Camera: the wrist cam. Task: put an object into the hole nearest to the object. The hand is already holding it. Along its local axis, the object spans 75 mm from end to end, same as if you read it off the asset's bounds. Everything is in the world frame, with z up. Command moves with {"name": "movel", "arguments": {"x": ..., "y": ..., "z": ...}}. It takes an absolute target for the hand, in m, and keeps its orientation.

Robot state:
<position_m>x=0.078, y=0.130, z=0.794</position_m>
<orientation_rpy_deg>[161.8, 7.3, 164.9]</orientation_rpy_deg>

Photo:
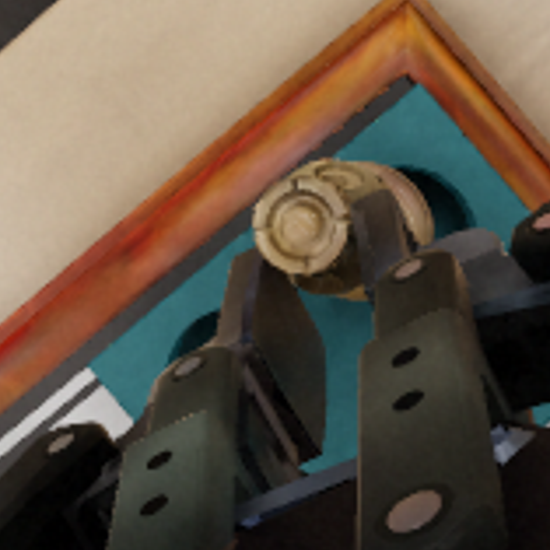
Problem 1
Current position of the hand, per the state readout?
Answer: x=0.078, y=0.130, z=0.794
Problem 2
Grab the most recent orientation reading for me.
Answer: [161.8, 7.3, 164.9]
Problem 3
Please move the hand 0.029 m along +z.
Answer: {"name": "movel", "arguments": {"x": 0.078, "y": 0.130, "z": 0.823}}
